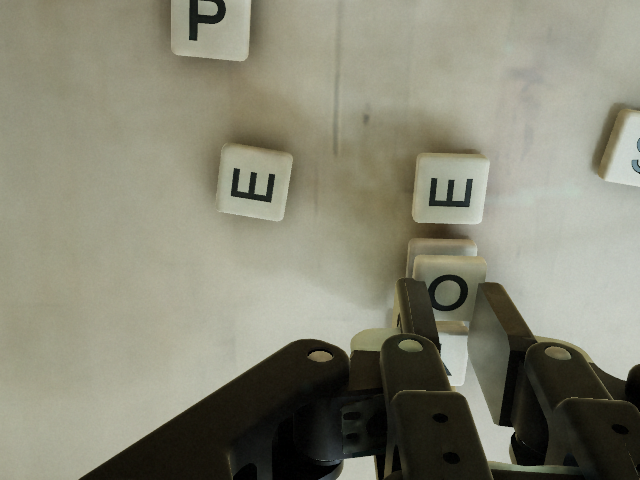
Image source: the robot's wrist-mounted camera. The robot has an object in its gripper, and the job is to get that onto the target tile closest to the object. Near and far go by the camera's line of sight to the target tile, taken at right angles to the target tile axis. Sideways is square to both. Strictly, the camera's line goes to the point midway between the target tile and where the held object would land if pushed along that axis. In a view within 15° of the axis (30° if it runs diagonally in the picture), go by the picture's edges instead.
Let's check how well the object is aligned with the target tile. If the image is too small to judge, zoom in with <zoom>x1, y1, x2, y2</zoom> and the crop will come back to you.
<zoom>380, 210, 500, 330</zoom>
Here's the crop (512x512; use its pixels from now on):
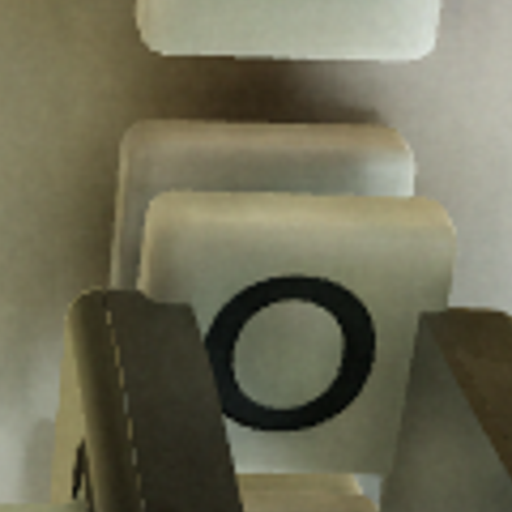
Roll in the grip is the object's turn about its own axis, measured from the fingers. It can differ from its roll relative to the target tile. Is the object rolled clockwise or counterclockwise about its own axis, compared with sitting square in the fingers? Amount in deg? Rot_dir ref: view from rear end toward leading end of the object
Counterclockwise, 1 deg
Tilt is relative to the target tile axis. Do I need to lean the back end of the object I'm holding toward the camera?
Yes.
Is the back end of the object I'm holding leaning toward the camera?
No.
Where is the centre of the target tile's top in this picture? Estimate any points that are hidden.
[262, 277]
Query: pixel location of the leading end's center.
[280, 319]
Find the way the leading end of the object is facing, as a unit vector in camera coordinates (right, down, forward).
[0.00, -0.47, 0.88]
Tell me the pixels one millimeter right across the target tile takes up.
15.2
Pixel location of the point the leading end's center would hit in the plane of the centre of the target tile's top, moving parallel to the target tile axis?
[263, 277]
